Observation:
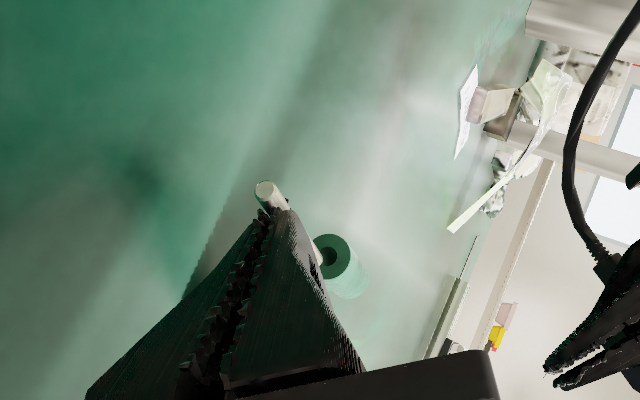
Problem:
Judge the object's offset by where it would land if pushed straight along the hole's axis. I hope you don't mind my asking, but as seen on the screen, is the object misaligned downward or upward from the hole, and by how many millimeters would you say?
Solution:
Downward, 3 mm
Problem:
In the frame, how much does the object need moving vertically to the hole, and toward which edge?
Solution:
3 mm, toward the top edge
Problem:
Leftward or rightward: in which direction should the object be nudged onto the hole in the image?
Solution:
Rightward
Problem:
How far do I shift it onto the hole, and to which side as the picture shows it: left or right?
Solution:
3 mm to the right
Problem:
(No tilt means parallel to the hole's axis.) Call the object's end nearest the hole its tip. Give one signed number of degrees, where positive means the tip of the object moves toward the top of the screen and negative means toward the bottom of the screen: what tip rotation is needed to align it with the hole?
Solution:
6
